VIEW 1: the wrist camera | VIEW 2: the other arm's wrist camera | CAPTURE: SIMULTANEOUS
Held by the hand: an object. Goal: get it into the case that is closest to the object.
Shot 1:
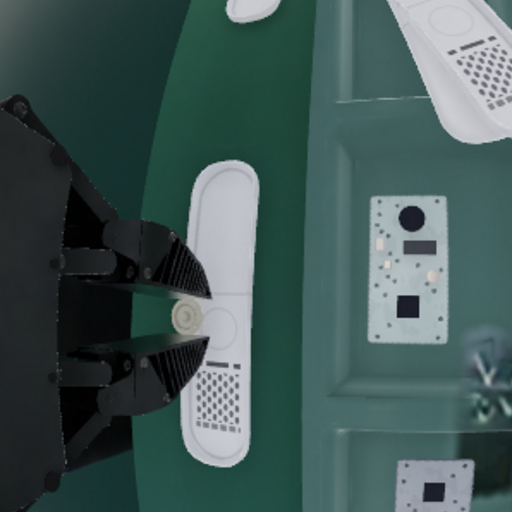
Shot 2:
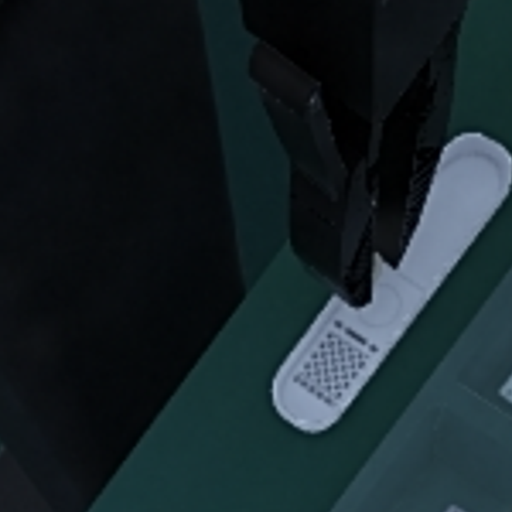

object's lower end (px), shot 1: [187, 316]
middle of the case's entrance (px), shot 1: [213, 311]
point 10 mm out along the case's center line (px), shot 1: [202, 310]
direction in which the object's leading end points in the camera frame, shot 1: [0.18, 0.07, 0.98]
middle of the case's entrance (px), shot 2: [390, 281]
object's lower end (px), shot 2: [362, 269]
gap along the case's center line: 0.6 mm
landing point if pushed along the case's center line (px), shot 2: [362, 270]
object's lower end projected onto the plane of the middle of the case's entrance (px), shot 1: [188, 316]
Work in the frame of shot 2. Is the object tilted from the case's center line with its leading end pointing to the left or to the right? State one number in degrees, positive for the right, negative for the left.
+1
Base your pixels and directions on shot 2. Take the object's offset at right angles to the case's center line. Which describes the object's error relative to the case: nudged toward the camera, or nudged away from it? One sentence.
It's nudged away from the camera.
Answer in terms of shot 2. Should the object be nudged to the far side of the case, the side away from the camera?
No
